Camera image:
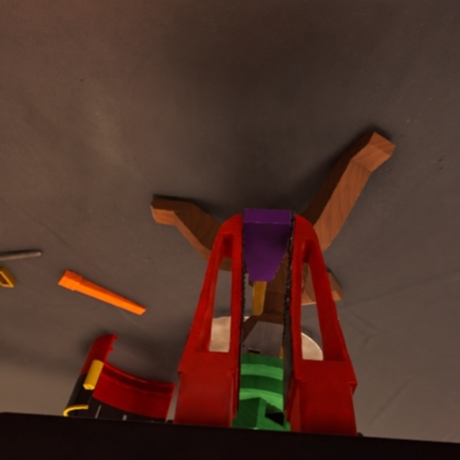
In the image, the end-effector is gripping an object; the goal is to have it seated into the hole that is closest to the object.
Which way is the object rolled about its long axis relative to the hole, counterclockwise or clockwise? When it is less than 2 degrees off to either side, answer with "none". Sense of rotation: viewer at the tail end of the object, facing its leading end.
counterclockwise
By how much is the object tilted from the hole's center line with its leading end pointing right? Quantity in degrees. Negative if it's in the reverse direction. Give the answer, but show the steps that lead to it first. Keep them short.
Leading end at (256, 311)
50 mm back along its center line: (263, 254)
If it were straight, that would be at (261, 247)
The difference has a component of 2.2 px right
At about 2.61 px/mm, that's 2.2 / 2.61 = 0.8 mm
Its tail end leans asin(0.8 / 50) = 1° that way, so its leading end points left
Answer: -1
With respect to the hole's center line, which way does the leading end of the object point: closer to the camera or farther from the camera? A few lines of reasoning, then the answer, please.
Leading end at (256, 311)
50 mm back along its center line: (263, 254)
If it were straight, that would be at (261, 247)
The difference has a component of 6.8 px closer to the camera
At about 2.08 px/mm, that's 6.8 / 2.08 = 3.3 mm
Its tail end leans asin(3.3 / 50) = 4° that way, so its leading end points farther from the camera
Answer: farther
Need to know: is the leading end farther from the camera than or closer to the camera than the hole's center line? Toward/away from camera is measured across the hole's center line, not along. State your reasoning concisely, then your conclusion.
Leading end at (256, 311), hole at (253, 355)
Gap along the axis ≈ 30.9 mm
Pushed straight in, it lands at (254, 340)
Its miss has a component of 14.4 px farther from the camera
Scale that way ≈ 1.8 px/mm
Offset = 14.4 / 1.8 = 8.0 mm
Answer: farther
